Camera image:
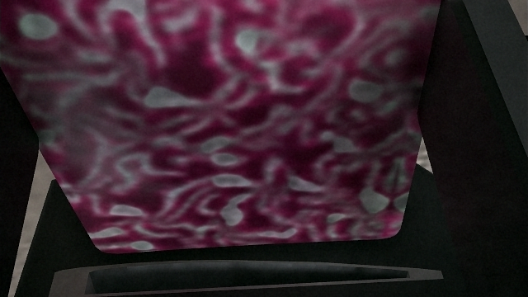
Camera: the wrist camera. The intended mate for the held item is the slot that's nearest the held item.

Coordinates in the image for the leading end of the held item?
(248, 245)

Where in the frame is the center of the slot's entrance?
(250, 272)

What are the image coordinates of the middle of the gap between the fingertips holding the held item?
(219, 83)

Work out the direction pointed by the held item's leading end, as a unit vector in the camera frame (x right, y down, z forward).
[0.06, 0.64, 0.77]

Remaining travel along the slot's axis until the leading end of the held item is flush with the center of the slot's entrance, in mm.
6.0 mm

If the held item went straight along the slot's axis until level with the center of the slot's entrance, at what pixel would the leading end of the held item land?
(248, 263)

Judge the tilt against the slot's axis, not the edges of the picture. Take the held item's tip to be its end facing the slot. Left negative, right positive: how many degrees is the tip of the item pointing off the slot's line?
5°

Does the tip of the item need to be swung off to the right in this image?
No.

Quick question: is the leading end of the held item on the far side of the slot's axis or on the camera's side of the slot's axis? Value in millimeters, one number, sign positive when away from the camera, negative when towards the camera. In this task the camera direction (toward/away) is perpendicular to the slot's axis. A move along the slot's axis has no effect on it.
2.2

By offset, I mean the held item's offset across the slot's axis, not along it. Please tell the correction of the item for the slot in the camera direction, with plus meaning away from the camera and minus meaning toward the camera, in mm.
-2.2 mm

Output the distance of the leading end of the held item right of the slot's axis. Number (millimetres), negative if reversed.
-0.4

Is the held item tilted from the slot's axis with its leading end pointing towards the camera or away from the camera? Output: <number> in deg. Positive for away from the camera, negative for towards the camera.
6

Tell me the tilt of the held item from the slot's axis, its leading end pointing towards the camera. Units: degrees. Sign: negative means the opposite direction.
-6
